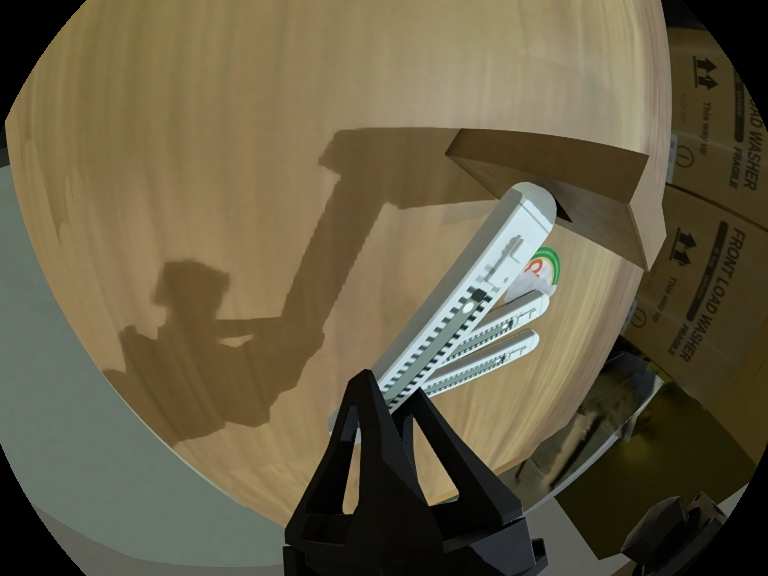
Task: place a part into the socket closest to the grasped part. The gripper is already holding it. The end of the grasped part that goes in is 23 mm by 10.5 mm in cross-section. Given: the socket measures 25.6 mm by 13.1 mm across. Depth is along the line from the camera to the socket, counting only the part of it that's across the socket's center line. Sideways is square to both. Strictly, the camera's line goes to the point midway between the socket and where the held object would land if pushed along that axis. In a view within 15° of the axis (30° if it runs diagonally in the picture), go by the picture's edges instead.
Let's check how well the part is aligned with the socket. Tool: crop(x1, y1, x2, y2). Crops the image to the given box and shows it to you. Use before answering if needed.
crop(390, 110, 700, 420)
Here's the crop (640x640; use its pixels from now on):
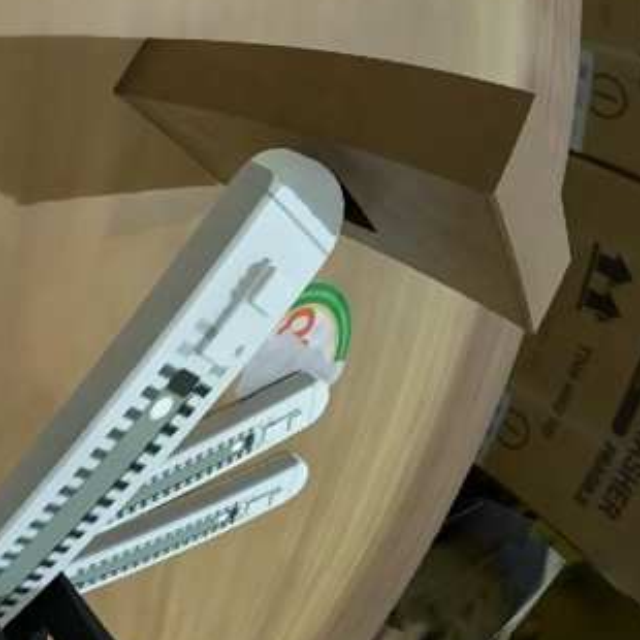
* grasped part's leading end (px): (318, 166)
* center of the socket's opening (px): (333, 194)
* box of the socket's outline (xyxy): [286, 154, 376, 232]
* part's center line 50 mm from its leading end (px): (151, 387)
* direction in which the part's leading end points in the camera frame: [0.54, -0.76, -0.36]
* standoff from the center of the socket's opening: 2.4 mm
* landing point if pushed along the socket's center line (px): (324, 155)
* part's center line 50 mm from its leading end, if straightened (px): (165, 403)
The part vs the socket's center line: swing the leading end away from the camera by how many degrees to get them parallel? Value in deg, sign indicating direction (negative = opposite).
4
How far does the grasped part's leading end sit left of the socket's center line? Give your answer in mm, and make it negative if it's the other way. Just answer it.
5.1
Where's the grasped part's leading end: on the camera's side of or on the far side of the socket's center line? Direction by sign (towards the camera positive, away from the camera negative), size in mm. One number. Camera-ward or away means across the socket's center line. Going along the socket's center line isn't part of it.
18.1
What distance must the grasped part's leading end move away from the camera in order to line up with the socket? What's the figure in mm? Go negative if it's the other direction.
18.1
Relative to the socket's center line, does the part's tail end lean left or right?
left
